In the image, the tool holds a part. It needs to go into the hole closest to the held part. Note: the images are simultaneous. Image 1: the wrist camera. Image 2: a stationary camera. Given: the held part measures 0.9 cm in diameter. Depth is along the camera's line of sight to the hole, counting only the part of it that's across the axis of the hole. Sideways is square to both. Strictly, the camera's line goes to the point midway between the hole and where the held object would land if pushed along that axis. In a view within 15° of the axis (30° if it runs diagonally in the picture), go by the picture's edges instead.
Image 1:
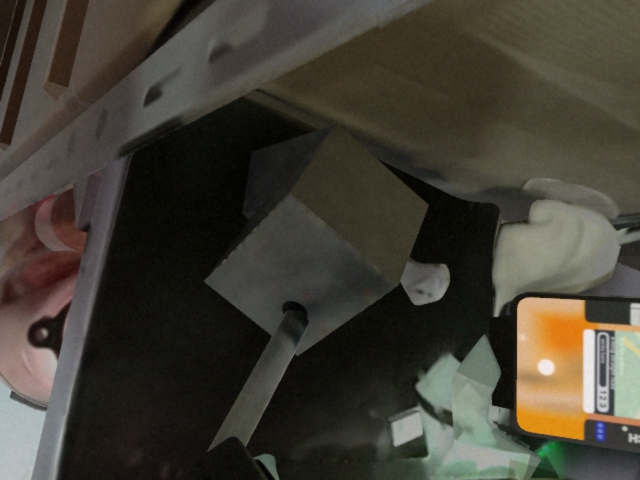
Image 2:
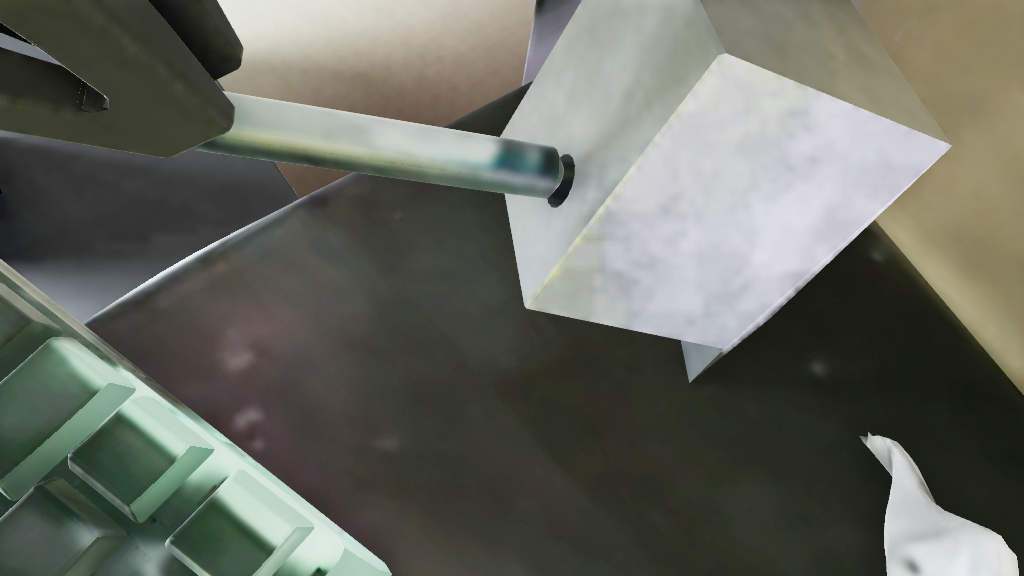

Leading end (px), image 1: (299, 314)
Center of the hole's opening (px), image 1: (294, 311)
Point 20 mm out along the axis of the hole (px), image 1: (272, 352)
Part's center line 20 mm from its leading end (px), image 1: (274, 360)
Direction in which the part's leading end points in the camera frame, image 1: [0.38, -0.66, 0.64]
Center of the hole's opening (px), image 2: (560, 180)
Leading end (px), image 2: (558, 174)
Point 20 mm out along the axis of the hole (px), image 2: (456, 151)
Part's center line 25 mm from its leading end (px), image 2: (418, 152)
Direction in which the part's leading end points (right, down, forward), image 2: [0.93, 0.09, 0.36]
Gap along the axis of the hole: 1.9 mm
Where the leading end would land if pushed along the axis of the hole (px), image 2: (568, 177)
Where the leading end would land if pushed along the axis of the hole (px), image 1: (301, 311)
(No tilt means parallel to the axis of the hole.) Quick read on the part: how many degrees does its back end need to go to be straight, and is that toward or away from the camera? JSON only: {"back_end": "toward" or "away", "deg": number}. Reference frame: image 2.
{"back_end": "toward", "deg": 3}
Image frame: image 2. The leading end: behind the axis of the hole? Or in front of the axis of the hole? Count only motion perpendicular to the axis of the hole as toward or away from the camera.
In front
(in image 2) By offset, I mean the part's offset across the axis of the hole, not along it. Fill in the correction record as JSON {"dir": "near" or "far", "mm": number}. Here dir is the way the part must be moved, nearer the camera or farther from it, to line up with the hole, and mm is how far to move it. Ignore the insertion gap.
{"dir": "far", "mm": 2.5}
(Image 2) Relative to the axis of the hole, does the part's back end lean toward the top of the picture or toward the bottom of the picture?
Down
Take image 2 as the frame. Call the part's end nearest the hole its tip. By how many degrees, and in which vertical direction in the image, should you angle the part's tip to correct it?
7° down
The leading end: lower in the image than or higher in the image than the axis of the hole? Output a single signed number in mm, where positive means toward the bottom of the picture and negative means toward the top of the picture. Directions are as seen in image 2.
-1.0
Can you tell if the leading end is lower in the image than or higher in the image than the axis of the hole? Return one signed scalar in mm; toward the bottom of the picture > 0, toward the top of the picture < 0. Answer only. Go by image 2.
-1.0
